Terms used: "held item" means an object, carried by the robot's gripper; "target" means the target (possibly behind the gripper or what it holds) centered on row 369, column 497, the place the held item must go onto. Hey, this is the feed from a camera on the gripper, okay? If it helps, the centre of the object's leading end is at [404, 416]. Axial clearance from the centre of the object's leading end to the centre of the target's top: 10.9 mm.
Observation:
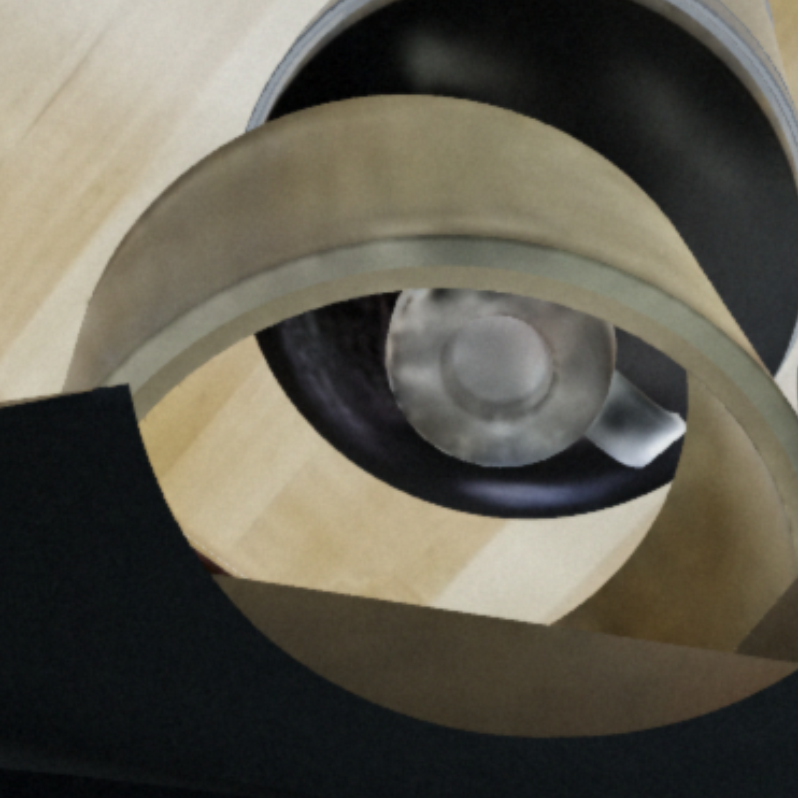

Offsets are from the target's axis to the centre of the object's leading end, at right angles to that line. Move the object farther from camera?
No
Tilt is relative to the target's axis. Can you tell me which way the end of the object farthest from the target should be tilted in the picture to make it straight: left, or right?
Left
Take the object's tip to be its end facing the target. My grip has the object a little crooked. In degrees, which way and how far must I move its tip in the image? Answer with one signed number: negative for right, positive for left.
-10°
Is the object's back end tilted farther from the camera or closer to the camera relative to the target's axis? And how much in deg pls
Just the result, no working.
4 deg closer
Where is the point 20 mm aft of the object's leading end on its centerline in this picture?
[419, 500]
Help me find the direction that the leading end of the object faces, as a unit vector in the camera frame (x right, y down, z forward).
[-0.11, -0.40, 0.91]
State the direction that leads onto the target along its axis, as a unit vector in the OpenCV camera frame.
[0.07, -0.43, 0.90]
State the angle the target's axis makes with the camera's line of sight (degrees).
23
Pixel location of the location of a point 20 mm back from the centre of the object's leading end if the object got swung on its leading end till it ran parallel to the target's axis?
[377, 507]
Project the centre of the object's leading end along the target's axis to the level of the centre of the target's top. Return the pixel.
[417, 373]
